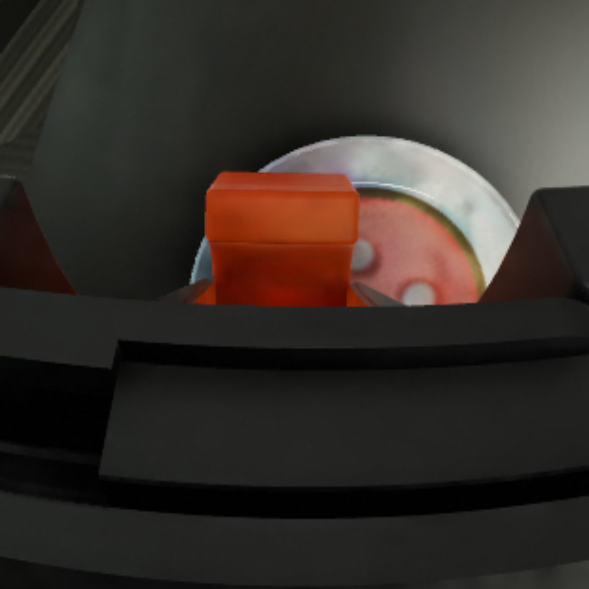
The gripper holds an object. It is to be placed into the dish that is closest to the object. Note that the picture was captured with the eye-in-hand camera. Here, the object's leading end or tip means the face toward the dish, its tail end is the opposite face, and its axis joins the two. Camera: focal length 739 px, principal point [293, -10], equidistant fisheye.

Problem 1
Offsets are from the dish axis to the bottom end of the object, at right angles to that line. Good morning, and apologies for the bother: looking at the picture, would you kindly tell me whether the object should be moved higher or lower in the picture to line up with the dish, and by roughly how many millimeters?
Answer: Lower, by 4.8 mm

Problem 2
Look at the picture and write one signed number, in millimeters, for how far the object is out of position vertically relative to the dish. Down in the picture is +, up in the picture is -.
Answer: -4.8 mm

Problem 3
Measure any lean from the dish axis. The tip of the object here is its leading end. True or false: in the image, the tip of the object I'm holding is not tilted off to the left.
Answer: False

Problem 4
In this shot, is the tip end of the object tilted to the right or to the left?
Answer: It's tilted to the left.

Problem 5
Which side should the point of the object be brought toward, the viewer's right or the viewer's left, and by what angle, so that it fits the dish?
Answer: The viewer's right, 7°

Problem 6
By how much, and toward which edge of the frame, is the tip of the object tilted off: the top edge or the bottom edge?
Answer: 9° toward the top edge

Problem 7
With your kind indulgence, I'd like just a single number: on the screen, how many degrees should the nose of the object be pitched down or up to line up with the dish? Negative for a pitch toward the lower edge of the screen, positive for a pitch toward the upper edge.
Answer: -9°

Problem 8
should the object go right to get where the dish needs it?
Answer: yes

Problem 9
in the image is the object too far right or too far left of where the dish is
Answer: too far left
